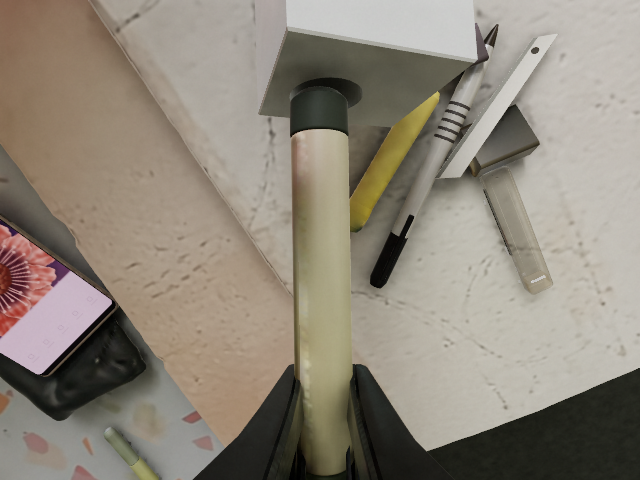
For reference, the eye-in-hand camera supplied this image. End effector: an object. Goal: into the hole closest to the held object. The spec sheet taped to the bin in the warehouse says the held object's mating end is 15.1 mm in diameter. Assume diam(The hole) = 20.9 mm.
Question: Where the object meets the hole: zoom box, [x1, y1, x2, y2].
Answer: [120, 0, 470, 350]
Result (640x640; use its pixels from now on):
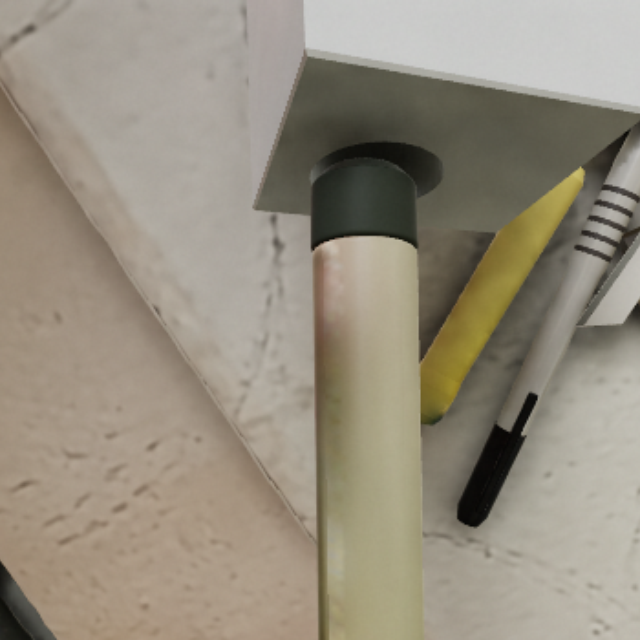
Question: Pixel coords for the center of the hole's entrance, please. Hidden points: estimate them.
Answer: (377, 177)
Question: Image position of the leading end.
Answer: (363, 174)
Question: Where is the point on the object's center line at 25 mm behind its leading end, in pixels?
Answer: (366, 350)
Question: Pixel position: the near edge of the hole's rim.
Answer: (376, 141)
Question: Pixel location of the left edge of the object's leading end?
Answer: (314, 176)
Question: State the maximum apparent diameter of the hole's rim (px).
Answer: 134
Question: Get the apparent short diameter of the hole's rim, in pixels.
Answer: 64
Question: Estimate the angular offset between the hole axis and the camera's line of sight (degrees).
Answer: 64
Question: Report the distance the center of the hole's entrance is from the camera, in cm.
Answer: 10.9 cm
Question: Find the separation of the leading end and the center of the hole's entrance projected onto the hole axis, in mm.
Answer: 4.2
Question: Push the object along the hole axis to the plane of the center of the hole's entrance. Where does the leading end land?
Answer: (362, 146)
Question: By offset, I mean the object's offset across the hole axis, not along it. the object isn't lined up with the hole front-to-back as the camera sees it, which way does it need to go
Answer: back, away from the camera
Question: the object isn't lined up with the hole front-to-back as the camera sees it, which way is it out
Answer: forward, toward the camera
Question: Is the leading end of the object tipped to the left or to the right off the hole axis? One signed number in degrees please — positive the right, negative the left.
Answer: +1
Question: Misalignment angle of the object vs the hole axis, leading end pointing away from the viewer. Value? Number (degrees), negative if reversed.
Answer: -3
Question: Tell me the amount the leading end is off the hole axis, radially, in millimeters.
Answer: 9.6
